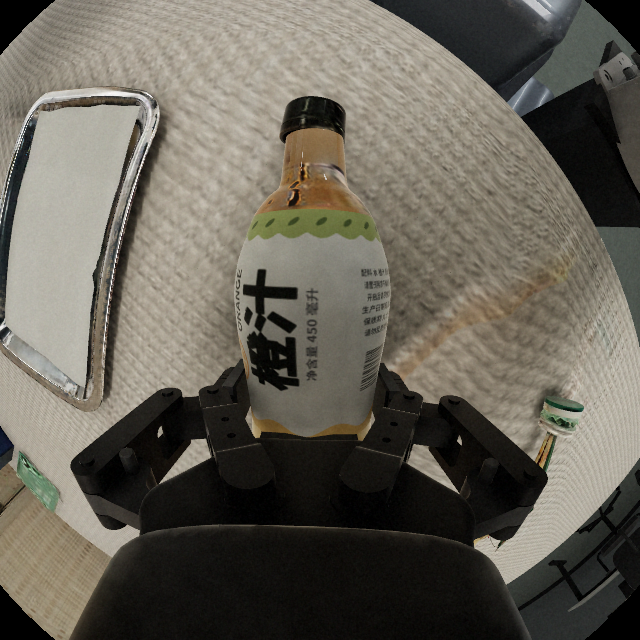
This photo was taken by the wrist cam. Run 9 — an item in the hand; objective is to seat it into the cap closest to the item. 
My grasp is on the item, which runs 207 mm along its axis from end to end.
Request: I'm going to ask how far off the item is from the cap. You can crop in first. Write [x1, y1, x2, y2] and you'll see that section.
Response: [150, 60, 410, 320]
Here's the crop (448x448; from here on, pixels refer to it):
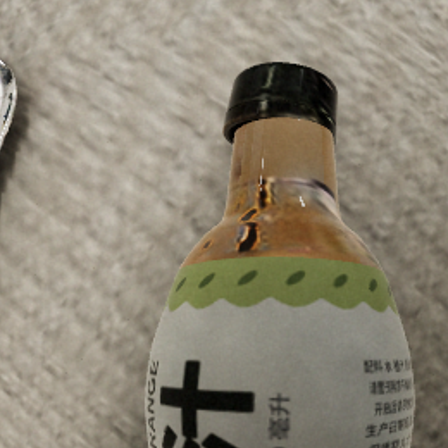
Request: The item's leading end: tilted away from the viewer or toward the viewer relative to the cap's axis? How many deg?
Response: away, 1 degree
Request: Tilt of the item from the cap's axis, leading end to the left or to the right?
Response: left
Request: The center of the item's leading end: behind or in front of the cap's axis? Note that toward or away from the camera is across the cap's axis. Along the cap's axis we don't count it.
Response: in front
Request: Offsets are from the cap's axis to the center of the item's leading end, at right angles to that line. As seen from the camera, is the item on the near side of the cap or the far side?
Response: near
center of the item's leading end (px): x=283, y=137
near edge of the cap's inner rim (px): x=281, y=119
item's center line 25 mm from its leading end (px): x=282, y=224
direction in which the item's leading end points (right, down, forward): [0.01, -0.97, -0.23]
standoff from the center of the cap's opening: 2 mm
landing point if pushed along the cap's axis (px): x=284, y=130
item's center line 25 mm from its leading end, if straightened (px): x=272, y=223
